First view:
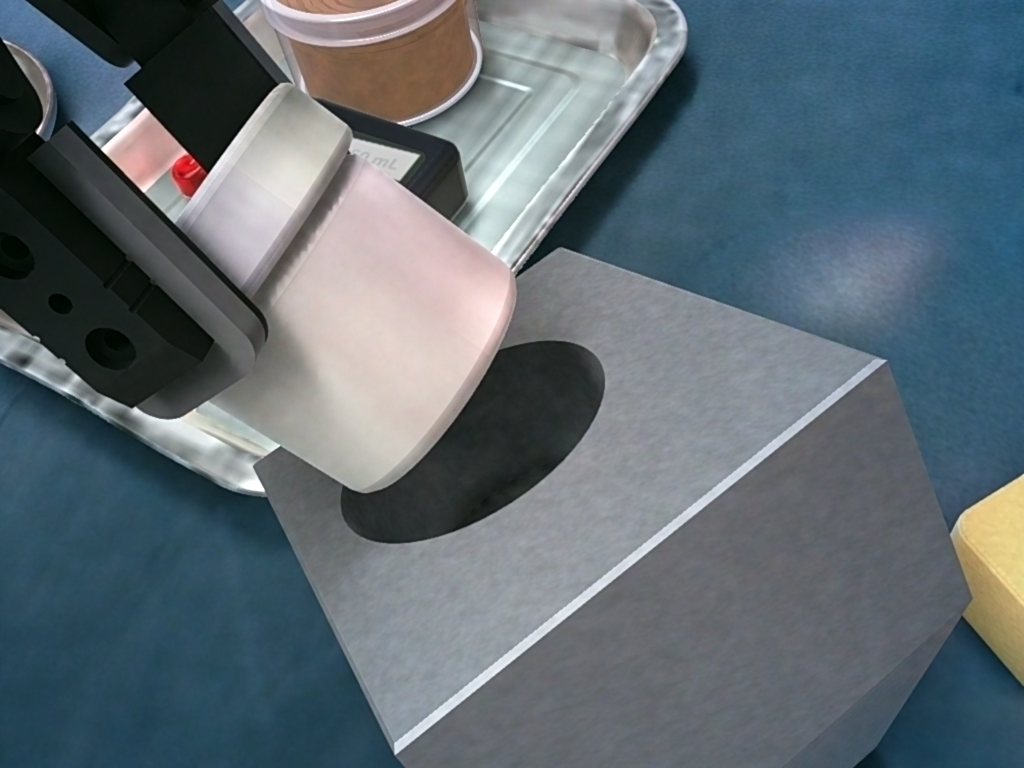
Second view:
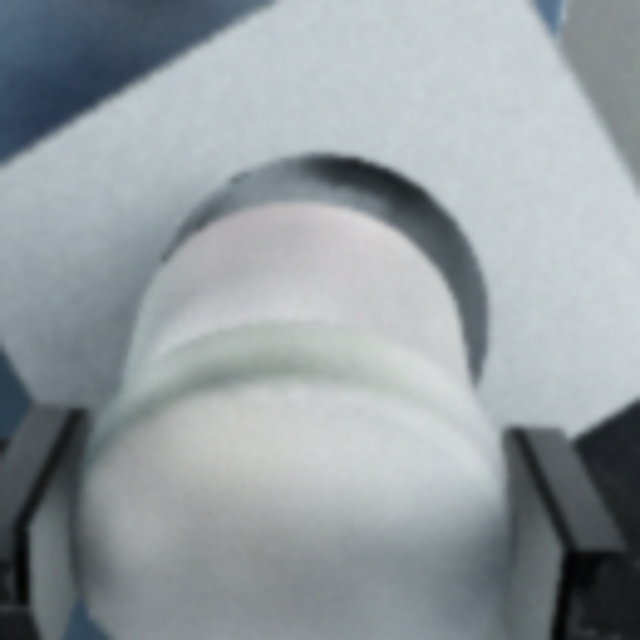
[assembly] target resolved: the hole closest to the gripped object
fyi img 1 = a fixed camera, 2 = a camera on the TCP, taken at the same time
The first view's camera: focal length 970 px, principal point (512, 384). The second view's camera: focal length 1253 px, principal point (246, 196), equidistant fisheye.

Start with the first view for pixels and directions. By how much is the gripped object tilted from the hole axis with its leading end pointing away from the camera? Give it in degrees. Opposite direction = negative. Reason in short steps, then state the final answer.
If it were straight, the gripped object would be seen about 65° from end-on
It's seen about 75° from end-on
Its tail end leans 75 - 65 = 10° farther from the camera, so its leading end points closer to the camera
Answer: -10

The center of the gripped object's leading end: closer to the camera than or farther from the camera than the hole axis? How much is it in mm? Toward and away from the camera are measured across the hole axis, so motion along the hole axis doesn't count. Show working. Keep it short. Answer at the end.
Leading end at (438, 382), hole at (468, 433)
Gap along the axis ≈ 10.2 mm
Pushed straight in, it lands at (466, 425)
Its miss has a component of 7.8 px farther from the camera
Scale that way ≈ 2.63 px/mm
Offset = 7.8 / 2.63 = 3.0 mm
Answer: farther, 3.0 mm

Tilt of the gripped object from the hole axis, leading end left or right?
right

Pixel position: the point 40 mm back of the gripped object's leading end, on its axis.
(241, 248)

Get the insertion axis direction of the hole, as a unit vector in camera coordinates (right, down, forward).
[0.46, 0.76, 0.46]

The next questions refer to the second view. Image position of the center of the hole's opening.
(319, 325)

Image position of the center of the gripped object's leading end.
(298, 339)

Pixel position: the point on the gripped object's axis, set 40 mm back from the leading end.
(293, 517)

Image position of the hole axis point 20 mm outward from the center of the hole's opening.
(317, 345)

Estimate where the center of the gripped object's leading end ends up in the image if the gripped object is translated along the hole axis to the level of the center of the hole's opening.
(300, 330)
